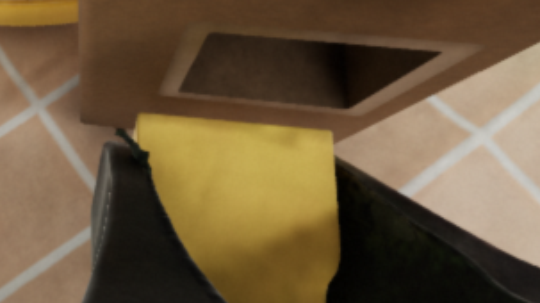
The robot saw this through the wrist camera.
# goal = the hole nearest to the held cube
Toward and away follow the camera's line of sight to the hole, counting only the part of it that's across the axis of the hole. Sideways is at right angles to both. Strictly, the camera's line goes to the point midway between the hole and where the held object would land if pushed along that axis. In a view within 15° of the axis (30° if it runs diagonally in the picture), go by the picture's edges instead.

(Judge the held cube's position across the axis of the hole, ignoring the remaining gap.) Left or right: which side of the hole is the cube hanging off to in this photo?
left

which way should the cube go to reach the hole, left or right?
right

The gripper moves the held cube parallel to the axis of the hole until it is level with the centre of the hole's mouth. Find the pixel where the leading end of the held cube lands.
[216, 86]

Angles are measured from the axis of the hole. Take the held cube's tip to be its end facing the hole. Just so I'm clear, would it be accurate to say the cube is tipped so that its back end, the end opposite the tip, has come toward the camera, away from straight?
No

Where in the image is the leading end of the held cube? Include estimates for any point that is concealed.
[216, 134]

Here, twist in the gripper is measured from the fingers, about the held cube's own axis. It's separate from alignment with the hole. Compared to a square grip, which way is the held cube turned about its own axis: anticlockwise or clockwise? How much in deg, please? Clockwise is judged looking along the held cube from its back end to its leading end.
Anticlockwise, 13°

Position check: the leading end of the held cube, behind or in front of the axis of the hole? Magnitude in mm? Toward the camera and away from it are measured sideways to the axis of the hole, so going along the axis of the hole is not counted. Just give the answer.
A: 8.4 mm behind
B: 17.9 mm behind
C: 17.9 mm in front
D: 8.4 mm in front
A

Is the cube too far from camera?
Yes

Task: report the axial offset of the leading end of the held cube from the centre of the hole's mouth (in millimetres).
10.7 mm

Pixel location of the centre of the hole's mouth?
[287, 75]

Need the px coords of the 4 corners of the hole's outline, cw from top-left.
[209, 32], [446, 50], [348, 109], [176, 92]

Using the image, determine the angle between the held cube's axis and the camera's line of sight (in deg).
80°

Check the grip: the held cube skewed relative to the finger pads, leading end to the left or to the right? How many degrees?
Right, 5°

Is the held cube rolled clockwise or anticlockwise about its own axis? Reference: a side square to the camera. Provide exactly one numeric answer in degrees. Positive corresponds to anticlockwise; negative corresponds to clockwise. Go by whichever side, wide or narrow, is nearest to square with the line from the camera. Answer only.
-9

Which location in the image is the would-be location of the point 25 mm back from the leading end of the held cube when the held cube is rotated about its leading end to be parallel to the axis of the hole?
[215, 258]
